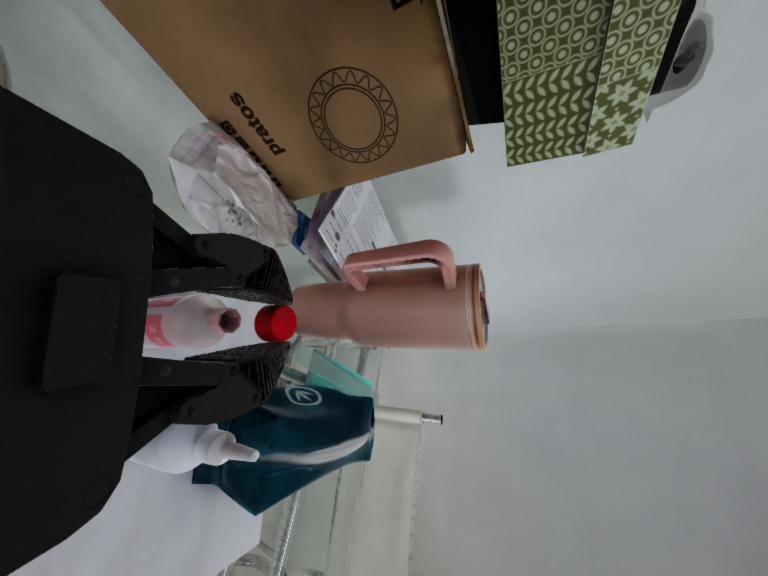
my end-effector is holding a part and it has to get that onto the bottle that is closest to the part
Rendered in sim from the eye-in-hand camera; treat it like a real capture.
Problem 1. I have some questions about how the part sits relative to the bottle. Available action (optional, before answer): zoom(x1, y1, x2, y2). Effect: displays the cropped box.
zoom(210, 290, 310, 390)
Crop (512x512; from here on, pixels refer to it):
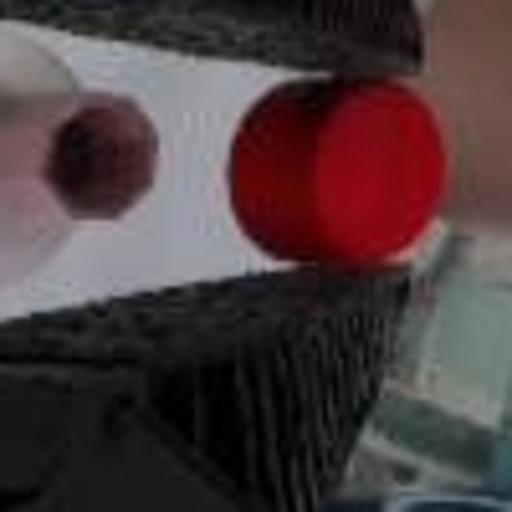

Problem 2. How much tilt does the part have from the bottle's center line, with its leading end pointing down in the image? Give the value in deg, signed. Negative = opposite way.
0
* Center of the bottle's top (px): [103, 155]
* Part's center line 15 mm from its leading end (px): [384, 169]
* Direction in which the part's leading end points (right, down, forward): [-0.91, 0.06, 0.41]
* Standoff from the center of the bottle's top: 37 mm
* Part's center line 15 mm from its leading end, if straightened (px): [384, 168]
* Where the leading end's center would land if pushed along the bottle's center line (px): [103, 175]
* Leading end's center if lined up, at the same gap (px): [296, 149]
